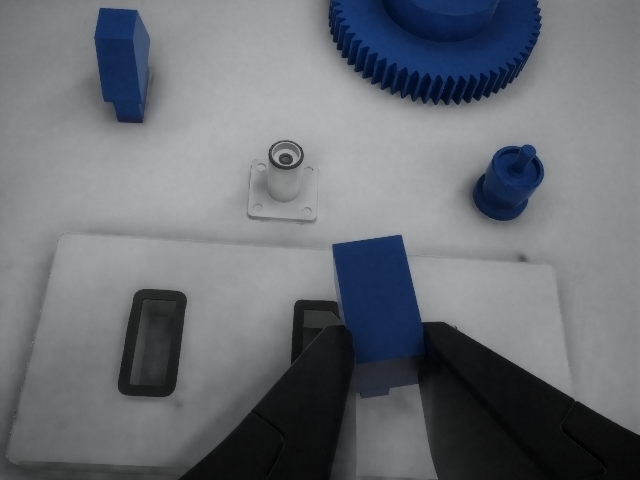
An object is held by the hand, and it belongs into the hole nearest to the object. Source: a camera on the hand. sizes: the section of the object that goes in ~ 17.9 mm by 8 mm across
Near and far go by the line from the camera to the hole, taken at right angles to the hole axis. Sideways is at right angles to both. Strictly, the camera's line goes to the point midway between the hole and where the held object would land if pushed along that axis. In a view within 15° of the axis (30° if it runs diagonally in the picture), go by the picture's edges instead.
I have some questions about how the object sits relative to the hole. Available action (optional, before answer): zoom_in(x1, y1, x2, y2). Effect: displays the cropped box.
zoom_in(220, 240, 460, 480)
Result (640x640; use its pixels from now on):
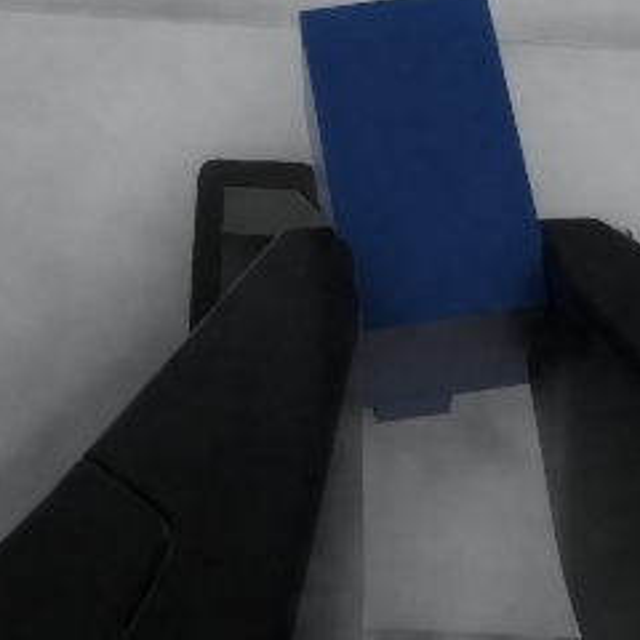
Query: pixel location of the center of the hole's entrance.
[279, 292]
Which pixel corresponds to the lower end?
[409, 297]
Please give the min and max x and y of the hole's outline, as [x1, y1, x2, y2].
[218, 185, 338, 404]
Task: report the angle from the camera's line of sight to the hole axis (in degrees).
19.4°
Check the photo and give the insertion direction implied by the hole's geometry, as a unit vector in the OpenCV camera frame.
[-0.09, 0.47, 0.88]
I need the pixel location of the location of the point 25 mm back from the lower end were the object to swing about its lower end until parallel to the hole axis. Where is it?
[473, 166]
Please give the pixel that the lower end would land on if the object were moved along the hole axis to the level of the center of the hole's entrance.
[383, 349]
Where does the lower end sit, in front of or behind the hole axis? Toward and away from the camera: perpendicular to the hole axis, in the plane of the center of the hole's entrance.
In front
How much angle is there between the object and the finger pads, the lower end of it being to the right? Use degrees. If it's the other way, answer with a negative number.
+1.4
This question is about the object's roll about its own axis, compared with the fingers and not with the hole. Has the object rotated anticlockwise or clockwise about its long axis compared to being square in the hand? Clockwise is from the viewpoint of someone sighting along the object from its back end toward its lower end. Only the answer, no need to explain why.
Anticlockwise
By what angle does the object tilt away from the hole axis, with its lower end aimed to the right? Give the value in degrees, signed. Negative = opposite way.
+6.8
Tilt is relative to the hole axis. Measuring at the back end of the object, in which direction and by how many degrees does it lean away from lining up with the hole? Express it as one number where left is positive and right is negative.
+6.8°
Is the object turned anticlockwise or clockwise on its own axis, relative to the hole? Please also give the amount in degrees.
Anticlockwise, 8.1°
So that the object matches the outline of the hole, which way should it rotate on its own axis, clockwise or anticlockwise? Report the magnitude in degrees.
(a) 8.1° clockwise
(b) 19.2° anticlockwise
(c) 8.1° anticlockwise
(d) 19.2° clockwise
a
